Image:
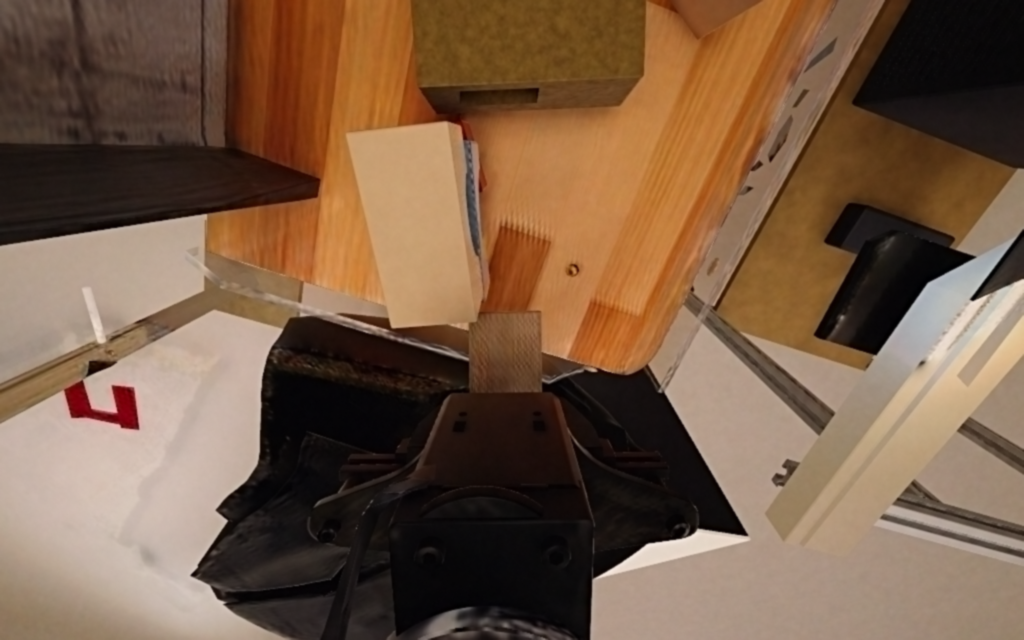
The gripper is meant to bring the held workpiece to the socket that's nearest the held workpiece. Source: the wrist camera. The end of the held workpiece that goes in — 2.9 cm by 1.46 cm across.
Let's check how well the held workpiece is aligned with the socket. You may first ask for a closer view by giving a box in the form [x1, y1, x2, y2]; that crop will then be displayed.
[230, 0, 780, 550]
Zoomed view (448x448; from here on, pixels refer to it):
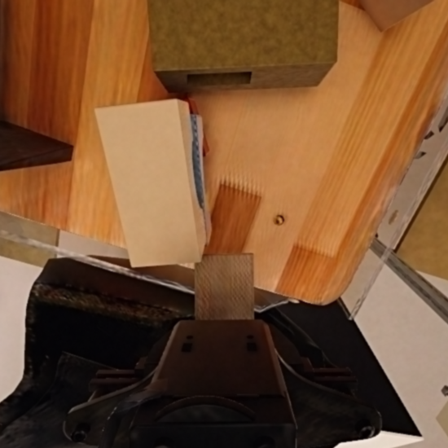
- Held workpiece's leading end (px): (224, 253)

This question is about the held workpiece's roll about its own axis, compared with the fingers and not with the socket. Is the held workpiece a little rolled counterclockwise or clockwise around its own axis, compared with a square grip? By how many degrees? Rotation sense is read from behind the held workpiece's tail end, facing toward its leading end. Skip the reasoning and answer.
0°

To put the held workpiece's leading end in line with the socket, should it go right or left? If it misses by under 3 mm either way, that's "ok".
ok

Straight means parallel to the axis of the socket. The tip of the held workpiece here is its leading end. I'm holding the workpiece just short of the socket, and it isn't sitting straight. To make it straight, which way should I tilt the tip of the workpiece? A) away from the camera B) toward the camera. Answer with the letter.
B

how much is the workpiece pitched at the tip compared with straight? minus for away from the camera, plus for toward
-9°
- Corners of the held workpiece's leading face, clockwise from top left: (194, 254), (197, 253), (251, 252), (253, 253)
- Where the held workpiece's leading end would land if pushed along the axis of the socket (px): (217, 74)
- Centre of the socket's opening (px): (217, 79)
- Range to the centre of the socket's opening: 17.8 cm

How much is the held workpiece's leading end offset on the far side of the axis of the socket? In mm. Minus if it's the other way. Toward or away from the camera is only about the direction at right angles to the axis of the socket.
-6.6

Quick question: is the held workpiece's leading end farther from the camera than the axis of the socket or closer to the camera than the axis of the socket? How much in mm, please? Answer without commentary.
Closer, 6.6 mm
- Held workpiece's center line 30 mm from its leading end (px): (225, 312)
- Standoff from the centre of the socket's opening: 83.1 mm
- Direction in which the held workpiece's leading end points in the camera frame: [-0.02, -1.00, -0.04]
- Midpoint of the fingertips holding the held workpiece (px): (225, 339)
